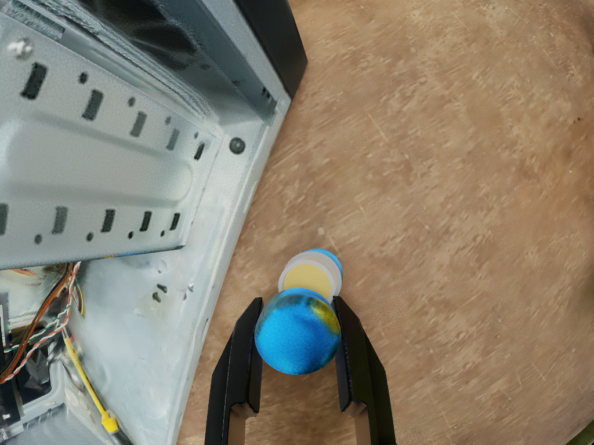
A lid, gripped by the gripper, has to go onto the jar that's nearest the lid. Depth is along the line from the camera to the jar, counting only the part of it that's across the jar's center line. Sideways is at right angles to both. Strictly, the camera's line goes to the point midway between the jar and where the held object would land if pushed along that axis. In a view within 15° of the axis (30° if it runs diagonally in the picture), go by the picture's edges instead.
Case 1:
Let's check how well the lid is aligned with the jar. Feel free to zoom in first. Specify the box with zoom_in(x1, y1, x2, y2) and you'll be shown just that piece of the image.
zoom_in(210, 230, 400, 420)
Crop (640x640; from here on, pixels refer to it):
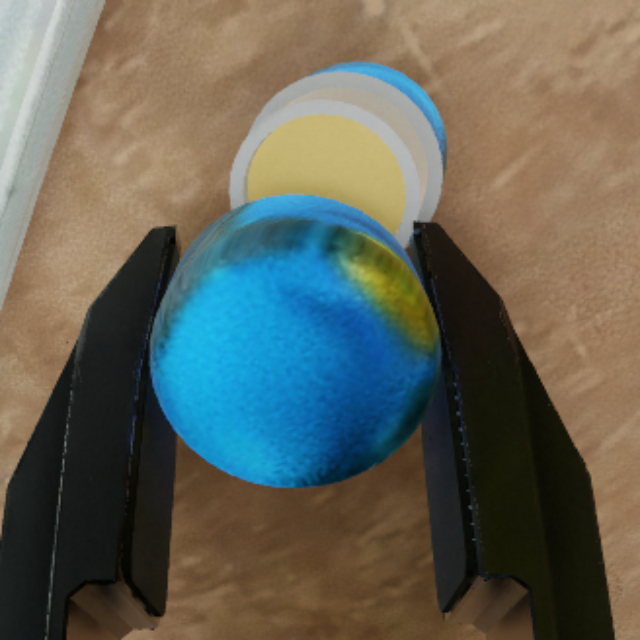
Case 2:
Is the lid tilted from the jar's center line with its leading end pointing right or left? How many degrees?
Left, 9 degrees
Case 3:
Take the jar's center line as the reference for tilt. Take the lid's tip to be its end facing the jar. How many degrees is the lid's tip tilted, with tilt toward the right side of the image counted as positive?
-9°
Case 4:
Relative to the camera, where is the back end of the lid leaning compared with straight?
Toward the camera
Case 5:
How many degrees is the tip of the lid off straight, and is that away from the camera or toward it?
7°, away from the camera
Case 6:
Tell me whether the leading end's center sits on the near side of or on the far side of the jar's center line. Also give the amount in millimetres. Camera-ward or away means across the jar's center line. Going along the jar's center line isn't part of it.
Far side, 13 mm
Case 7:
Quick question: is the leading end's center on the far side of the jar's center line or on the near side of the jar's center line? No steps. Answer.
Far side
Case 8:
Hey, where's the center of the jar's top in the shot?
(323,195)
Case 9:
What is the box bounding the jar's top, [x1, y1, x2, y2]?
[230, 100, 419, 286]
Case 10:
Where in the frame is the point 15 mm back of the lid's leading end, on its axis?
(295,357)
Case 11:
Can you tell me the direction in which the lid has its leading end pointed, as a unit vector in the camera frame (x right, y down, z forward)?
[0.00, 0.03, 1.00]
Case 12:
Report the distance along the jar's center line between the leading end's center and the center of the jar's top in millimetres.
12 mm
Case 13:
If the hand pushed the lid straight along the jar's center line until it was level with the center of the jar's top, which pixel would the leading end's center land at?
(311,288)
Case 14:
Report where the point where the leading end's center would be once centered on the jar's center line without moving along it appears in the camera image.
(307,215)
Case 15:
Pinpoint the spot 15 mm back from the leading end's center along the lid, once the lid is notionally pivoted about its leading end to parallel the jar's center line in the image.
(270,358)
